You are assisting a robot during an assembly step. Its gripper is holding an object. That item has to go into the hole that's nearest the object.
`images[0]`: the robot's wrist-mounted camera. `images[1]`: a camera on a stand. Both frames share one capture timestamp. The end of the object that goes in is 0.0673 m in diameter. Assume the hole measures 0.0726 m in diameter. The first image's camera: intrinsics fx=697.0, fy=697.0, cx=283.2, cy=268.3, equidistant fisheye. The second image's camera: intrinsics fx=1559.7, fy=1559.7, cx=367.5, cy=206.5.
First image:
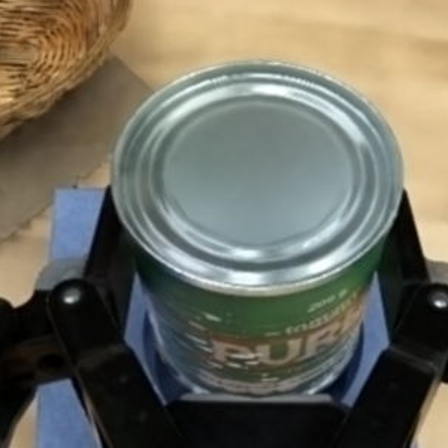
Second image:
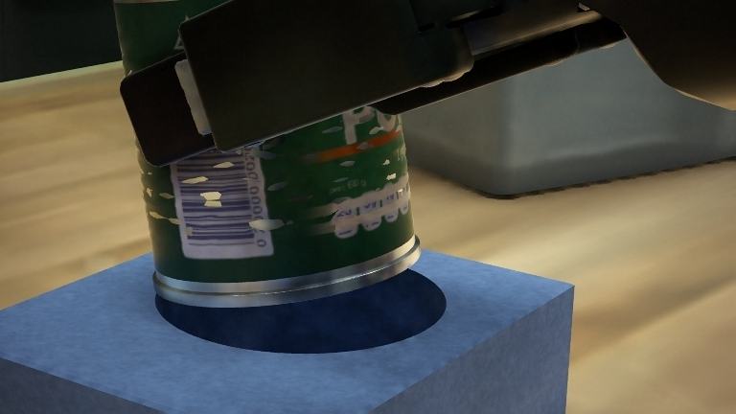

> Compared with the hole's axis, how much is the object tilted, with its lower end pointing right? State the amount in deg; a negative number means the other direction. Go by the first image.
1

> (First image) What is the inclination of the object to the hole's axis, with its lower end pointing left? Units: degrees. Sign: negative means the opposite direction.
-1

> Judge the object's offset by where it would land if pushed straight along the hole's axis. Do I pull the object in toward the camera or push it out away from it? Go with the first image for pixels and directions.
Pull it in toward the camera, 4.9 mm.

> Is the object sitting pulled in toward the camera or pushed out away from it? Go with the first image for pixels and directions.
Pushed out away from the camera, 4.9 mm.

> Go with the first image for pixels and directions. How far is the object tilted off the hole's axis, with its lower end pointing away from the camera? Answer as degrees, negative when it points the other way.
-10

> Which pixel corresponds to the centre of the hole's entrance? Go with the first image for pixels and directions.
[253, 331]

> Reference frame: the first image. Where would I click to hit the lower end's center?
[255, 311]

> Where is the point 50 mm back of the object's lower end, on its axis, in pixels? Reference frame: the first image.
[256, 223]

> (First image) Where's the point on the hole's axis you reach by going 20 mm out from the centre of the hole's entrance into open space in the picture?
[254, 313]

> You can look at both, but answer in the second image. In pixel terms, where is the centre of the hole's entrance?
[301, 297]

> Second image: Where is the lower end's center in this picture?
[287, 268]

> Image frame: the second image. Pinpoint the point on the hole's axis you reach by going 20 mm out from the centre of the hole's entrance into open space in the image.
[302, 221]

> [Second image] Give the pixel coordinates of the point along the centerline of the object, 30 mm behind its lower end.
[272, 151]

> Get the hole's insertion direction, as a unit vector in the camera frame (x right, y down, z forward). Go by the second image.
[-0.03, 0.95, 0.30]

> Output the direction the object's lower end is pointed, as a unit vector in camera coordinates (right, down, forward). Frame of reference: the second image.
[0.12, 0.97, 0.21]

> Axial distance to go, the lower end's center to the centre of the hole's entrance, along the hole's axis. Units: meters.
0.0065 m

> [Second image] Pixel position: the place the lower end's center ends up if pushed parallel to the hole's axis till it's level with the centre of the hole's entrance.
[287, 292]

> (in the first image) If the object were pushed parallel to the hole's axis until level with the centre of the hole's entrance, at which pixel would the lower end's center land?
[255, 317]

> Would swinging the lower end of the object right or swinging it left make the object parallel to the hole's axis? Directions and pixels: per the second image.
left

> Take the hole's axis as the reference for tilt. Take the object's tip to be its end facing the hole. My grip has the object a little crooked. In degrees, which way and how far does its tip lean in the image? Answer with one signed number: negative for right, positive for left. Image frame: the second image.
-8°
